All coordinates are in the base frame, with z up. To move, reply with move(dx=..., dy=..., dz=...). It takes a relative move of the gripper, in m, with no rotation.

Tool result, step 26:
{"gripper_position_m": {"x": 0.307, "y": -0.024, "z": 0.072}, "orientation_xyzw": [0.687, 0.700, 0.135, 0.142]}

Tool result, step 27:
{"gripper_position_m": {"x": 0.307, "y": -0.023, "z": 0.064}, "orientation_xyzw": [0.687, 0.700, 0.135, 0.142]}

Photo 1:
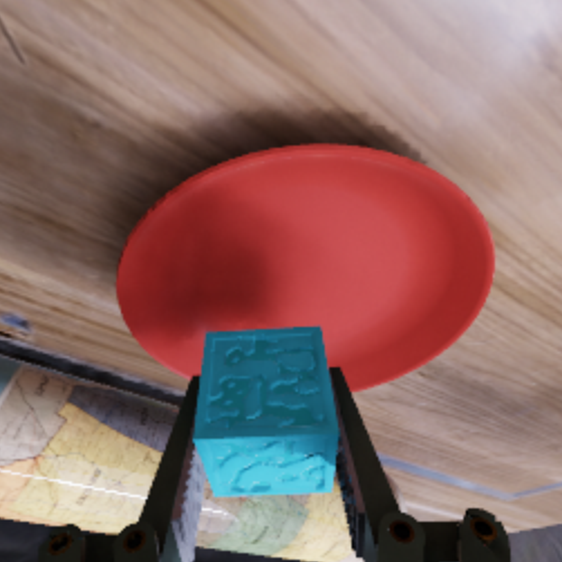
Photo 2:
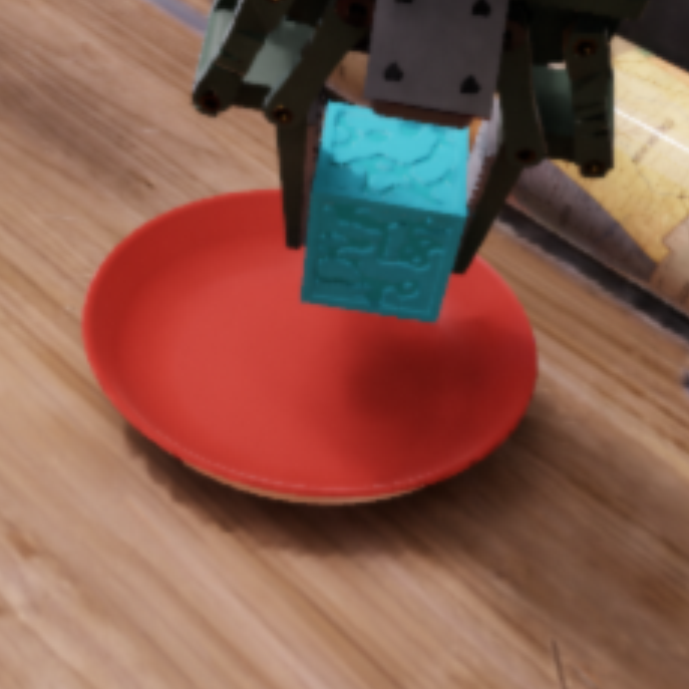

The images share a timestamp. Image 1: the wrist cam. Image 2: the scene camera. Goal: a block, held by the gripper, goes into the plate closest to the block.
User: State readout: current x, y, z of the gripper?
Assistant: {"x": 0.307, "y": -0.023, "z": 0.064}
